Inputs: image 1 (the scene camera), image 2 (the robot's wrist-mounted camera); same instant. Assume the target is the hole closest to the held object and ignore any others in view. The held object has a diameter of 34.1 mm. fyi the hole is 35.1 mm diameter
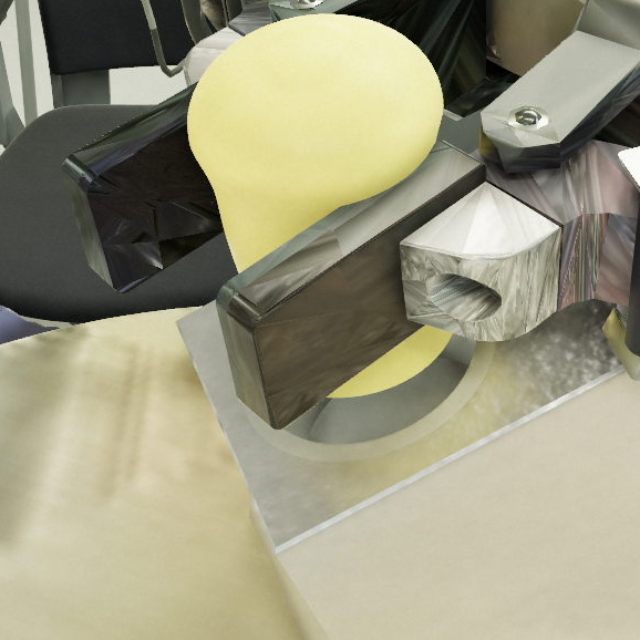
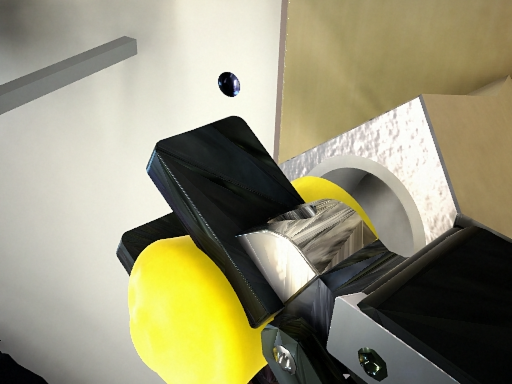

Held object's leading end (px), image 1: (343, 310)
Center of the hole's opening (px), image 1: (364, 353)
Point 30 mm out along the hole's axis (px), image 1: (297, 214)
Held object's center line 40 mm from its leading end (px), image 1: (312, 104)
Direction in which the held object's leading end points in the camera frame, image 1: [0.18, 0.68, 0.71]
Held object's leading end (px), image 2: (326, 245)
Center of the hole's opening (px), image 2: (350, 238)
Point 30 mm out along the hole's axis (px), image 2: (261, 261)
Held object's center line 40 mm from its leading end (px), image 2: (184, 322)
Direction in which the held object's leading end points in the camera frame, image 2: [0.76, -0.31, 0.57]
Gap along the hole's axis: 9 mm
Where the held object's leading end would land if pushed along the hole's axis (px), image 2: (351, 238)
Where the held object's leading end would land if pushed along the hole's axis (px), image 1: (363, 351)
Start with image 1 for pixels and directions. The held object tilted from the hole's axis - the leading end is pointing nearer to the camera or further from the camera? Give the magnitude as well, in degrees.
Further, 7°
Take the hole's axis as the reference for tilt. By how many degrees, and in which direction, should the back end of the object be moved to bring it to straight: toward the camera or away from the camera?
7°, away from the camera
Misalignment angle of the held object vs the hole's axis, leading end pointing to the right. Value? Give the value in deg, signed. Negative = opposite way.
-11
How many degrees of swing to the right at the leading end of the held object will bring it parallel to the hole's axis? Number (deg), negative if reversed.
11
